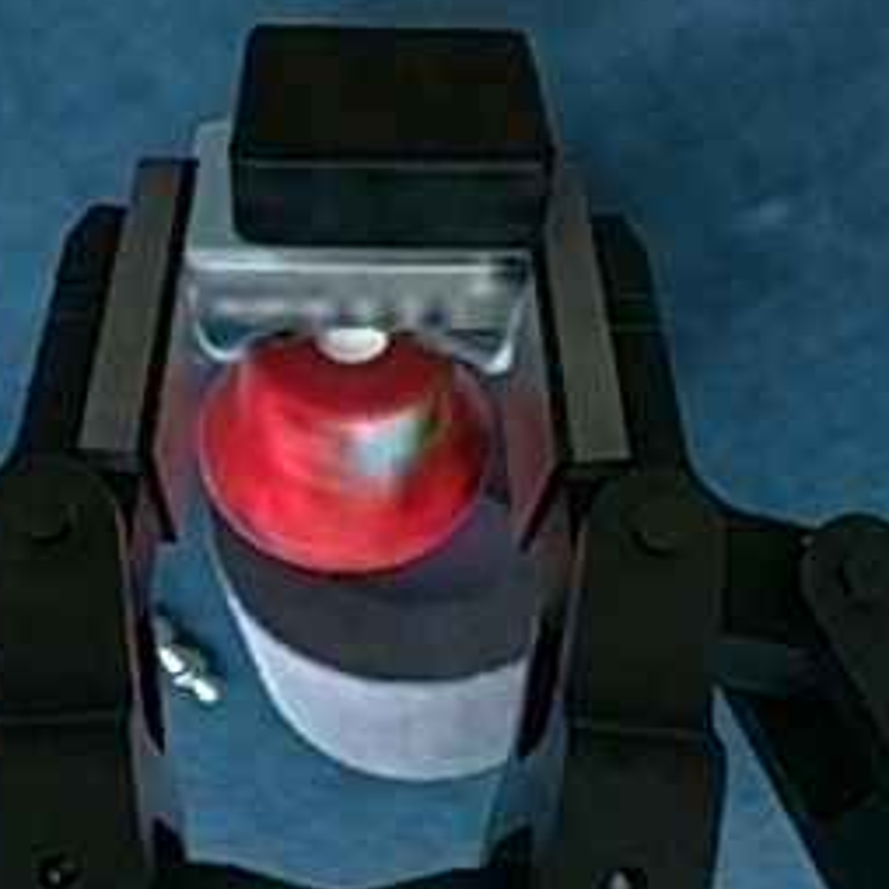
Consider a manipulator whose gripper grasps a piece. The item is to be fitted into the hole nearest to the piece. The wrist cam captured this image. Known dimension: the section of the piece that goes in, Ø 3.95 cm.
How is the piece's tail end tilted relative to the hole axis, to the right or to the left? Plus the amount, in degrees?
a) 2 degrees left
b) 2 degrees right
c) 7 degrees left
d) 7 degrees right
d
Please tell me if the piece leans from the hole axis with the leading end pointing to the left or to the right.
left
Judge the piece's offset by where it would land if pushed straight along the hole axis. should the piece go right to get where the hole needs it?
yes
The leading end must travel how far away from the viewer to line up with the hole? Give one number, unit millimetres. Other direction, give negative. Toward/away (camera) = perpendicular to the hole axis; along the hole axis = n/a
4.0
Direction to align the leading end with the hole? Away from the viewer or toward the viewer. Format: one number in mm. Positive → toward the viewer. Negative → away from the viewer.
-4.0
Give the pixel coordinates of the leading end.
x=344, y=452
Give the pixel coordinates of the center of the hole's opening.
x=421, y=489
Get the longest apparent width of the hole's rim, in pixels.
261
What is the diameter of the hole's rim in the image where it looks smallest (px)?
215
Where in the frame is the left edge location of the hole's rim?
x=291, y=504
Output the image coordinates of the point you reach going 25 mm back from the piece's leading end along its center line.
x=350, y=341
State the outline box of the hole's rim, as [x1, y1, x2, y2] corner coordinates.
[291, 388, 551, 605]
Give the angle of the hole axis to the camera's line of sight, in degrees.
31
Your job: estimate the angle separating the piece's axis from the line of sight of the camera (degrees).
33
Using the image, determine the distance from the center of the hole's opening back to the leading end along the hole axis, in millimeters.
19.6
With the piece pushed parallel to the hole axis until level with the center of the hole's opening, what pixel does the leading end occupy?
x=356, y=519
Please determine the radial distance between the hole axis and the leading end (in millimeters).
11.2
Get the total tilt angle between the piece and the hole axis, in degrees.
7
